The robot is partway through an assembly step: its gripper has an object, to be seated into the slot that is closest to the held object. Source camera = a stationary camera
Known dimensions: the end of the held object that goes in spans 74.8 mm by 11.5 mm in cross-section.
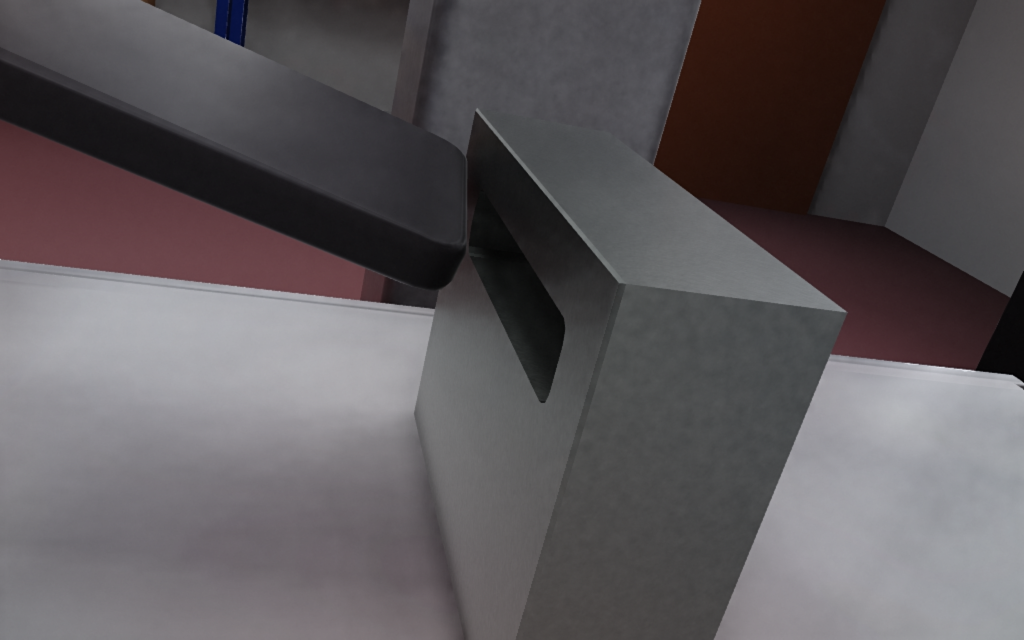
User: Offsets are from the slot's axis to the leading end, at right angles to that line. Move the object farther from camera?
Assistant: No
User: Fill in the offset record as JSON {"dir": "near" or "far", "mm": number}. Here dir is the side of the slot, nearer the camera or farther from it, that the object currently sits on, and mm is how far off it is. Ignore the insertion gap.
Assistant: {"dir": "far", "mm": 20.9}
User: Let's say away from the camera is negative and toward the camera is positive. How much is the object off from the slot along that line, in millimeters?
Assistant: -20.9 mm
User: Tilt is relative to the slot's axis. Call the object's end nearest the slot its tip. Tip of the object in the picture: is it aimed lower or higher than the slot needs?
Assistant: lower
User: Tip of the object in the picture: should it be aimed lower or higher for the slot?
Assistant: higher
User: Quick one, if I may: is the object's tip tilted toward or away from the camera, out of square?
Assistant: Toward
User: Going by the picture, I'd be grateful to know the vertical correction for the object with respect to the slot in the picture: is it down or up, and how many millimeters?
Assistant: Down, 12.6 mm
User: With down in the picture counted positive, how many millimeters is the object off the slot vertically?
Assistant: -12.6 mm
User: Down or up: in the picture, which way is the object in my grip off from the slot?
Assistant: up
